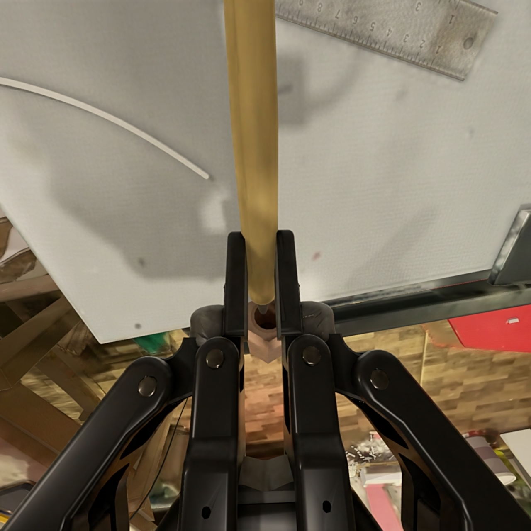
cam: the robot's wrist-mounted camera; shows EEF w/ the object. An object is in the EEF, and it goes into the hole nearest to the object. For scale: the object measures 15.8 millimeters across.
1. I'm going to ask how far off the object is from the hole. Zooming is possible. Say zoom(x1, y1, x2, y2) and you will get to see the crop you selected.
zoom(210, 240, 320, 350)
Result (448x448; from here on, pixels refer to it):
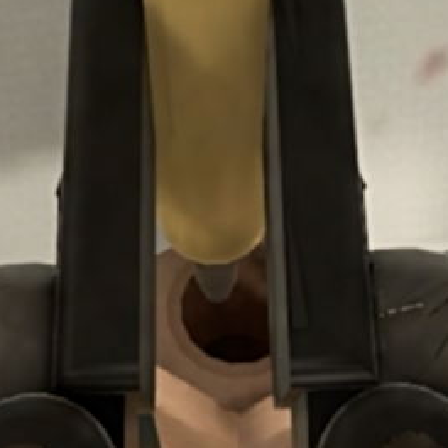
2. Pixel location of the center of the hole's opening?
(238, 307)
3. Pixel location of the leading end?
(217, 291)
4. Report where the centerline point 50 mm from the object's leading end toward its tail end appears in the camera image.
(206, 59)
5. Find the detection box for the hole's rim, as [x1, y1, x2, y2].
[180, 253, 297, 364]
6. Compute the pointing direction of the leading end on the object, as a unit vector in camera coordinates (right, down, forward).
[0.01, 0.63, 0.78]
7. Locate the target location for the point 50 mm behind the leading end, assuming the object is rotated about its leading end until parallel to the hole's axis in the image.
(211, 86)
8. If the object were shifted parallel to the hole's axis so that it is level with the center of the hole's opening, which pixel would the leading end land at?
(217, 293)
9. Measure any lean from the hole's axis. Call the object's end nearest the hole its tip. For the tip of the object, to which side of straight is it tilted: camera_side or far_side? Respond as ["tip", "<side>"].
["tip", "camera_side"]
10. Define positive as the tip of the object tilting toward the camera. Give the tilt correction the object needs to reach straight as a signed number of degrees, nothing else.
-4
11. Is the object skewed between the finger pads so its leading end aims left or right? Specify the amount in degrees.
Right, 1 deg
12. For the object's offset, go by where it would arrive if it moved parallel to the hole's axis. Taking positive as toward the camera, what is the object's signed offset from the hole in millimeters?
-2.2 mm
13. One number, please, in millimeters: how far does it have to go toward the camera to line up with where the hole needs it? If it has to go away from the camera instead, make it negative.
+2.2 mm
